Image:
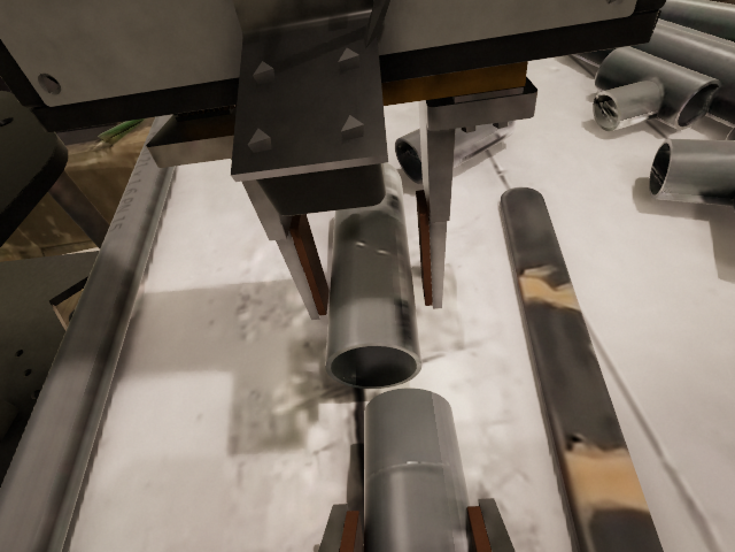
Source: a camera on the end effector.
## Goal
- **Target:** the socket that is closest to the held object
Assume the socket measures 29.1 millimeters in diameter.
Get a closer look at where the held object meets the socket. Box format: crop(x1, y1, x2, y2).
crop(220, 192, 580, 552)
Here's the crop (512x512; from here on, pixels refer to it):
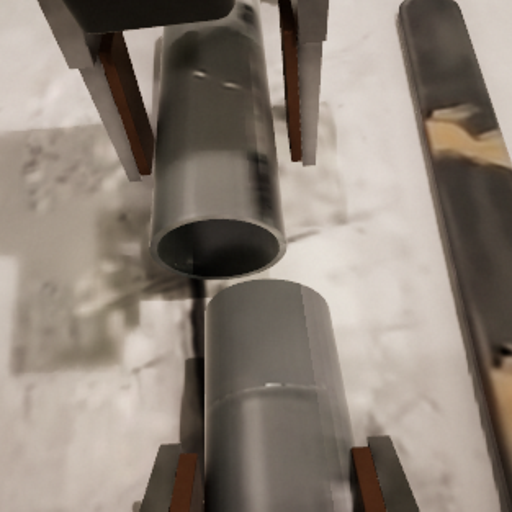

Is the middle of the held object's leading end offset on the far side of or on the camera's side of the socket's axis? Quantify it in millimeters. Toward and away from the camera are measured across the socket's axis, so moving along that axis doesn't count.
Camera's side, 2 mm

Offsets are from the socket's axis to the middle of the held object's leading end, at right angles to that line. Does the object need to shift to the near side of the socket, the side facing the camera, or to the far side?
far

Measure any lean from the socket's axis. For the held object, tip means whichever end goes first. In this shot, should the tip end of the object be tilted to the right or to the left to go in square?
It should be tilted to the left.

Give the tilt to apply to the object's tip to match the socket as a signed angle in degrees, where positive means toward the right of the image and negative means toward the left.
-2°

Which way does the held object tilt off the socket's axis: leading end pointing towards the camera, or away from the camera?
Away
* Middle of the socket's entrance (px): (218, 248)
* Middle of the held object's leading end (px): (267, 315)
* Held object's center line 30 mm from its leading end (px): (276, 469)
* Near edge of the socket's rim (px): (214, 217)
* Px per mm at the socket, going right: 4.2
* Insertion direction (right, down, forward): [-0.01, -0.77, 0.64]
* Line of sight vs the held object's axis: 58°
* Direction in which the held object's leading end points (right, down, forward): [0.03, -0.63, 0.78]
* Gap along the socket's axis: 18 mm
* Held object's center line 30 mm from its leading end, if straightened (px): (280, 478)
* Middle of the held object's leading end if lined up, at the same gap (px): (220, 321)
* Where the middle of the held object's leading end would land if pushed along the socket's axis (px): (261, 242)
